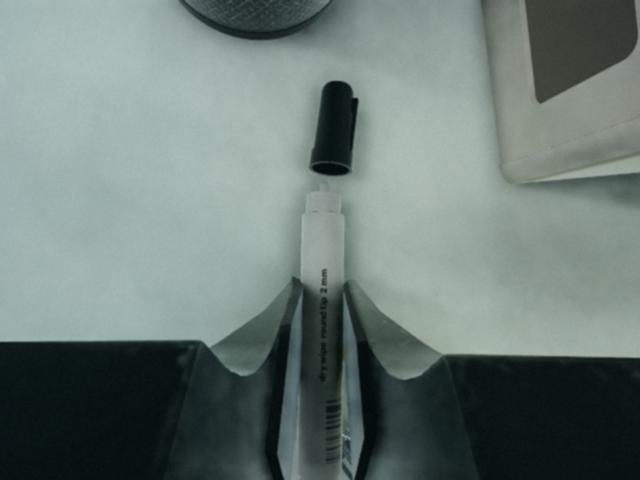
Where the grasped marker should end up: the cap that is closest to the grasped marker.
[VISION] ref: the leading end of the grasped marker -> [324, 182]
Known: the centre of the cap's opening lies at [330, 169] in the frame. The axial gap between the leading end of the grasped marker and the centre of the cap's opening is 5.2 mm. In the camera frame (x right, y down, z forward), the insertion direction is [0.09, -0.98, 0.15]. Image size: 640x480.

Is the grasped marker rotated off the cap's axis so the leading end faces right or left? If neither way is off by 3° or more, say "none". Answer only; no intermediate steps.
left

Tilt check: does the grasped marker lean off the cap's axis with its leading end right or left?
left

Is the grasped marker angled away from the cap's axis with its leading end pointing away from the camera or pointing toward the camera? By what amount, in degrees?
away, 0.5°
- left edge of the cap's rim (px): [311, 167]
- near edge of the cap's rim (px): [331, 162]
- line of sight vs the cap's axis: 71.2°
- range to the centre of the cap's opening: 15.1 cm
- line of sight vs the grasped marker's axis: 72.6°
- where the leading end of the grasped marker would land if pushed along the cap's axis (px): [325, 168]
